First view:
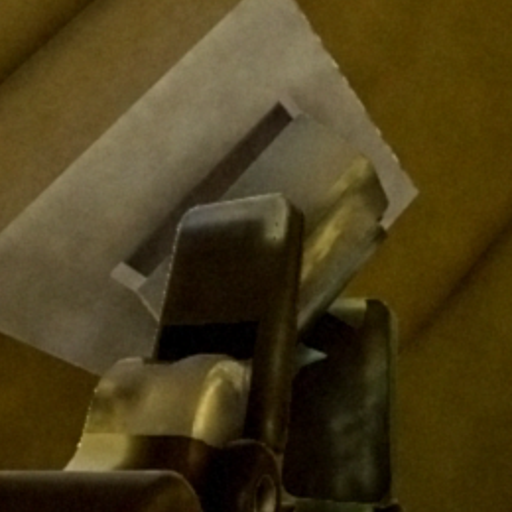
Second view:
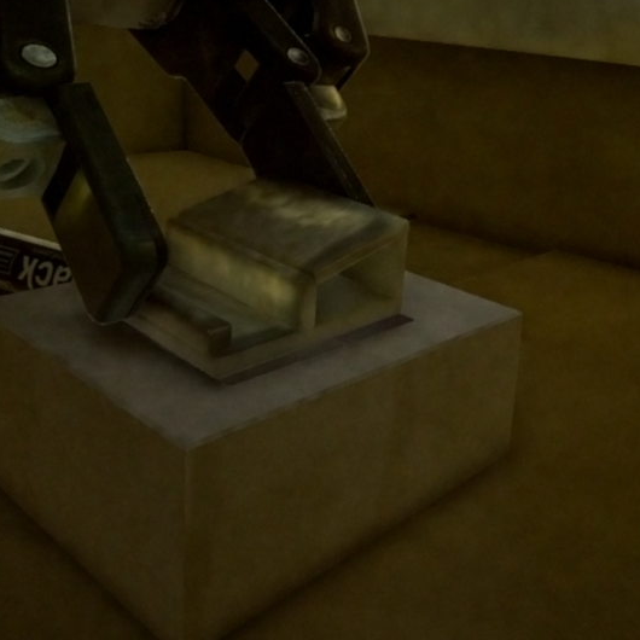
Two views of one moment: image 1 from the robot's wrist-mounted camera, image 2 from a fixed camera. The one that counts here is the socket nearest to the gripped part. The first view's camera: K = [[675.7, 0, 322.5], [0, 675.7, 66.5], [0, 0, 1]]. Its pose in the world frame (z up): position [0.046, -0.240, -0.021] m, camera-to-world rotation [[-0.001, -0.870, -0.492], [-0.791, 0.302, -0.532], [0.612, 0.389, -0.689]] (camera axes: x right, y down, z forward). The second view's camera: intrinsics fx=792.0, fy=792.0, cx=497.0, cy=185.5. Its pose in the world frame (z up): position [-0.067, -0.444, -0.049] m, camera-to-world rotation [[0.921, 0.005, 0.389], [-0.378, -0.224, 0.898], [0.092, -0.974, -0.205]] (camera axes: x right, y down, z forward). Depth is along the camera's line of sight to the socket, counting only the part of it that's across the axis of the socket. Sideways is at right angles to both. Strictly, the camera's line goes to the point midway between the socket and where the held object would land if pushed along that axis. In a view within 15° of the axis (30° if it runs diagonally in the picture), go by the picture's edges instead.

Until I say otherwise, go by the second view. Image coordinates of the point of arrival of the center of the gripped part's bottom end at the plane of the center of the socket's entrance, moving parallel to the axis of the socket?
(247, 317)
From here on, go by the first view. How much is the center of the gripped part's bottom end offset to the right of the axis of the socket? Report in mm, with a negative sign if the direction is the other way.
0.2
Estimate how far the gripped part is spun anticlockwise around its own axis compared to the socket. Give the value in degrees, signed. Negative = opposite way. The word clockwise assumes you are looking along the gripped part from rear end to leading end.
0
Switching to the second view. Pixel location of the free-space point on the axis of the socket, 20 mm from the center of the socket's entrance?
(261, 215)
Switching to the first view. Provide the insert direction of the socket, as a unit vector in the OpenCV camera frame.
[-0.61, -0.39, 0.69]
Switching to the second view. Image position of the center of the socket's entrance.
(258, 313)
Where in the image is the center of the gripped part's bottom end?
(247, 305)
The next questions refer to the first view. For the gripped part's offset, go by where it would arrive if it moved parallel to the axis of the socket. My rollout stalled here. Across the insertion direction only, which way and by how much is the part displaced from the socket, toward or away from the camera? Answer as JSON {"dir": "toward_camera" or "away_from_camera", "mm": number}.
{"dir": "away_from_camera", "mm": 2.7}
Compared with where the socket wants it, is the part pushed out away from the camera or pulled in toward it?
Pushed out
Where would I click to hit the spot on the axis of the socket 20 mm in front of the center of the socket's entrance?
(318, 293)
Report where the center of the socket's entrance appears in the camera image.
(257, 232)
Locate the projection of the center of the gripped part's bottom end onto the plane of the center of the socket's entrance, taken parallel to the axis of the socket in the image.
(264, 237)
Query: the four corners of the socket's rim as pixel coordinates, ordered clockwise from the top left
(287, 92), (369, 199), (232, 352), (108, 275)
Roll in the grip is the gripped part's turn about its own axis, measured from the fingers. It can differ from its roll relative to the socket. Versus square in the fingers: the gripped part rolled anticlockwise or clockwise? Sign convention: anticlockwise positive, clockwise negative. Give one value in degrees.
0
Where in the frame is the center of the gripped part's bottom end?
(270, 243)
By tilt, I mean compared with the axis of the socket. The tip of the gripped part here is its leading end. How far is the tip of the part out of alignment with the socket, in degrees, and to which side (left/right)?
2 degrees, left
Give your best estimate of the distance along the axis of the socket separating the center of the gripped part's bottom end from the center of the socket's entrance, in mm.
2.3
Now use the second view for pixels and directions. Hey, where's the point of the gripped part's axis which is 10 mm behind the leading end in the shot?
(248, 257)
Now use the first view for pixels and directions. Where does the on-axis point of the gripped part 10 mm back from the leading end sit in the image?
(301, 272)
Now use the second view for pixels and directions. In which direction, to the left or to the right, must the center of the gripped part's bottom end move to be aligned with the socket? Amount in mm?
2.1 mm right
